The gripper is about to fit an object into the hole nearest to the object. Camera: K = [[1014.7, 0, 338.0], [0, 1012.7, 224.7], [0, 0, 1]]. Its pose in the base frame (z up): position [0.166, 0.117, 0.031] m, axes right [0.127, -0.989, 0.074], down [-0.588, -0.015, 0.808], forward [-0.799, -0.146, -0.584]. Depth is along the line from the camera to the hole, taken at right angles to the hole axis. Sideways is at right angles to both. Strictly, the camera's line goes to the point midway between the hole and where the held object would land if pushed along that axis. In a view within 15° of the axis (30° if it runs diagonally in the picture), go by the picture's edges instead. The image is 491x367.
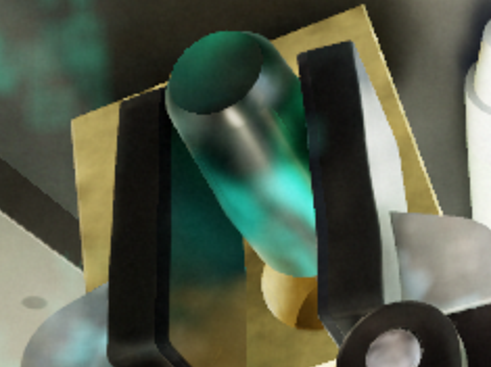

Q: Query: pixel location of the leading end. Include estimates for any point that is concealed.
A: (312, 218)
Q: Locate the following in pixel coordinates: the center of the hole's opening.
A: (325, 270)
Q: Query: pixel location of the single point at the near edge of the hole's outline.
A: (354, 320)
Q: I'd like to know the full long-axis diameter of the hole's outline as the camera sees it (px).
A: 136 px
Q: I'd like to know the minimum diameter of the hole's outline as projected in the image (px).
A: 108 px
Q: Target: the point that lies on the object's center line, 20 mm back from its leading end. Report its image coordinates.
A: (257, 141)
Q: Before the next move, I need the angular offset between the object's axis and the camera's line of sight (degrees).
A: 35°
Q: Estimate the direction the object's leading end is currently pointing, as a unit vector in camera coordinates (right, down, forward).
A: [0.31, 0.46, 0.83]
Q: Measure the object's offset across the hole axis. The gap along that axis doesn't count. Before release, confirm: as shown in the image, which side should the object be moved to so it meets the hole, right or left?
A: Left
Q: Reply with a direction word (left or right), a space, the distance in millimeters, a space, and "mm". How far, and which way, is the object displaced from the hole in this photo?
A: right 2.0 mm
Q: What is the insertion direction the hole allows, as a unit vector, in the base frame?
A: [-0.91, -0.41, 0.00]
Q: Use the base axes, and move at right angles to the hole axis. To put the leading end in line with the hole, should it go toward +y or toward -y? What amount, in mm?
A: +y, 1.2 mm
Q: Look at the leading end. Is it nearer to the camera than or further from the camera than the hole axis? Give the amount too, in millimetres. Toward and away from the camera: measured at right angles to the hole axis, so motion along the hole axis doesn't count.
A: further, 1.6 mm
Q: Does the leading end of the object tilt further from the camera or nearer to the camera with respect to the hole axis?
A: further
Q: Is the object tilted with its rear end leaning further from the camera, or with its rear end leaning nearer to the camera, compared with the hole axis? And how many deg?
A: nearer, 4°
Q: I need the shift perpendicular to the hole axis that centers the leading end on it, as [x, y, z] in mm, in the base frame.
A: [-0.5, 1.2, 2.2]
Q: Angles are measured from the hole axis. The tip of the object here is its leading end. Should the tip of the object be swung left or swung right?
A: It should be swung left.
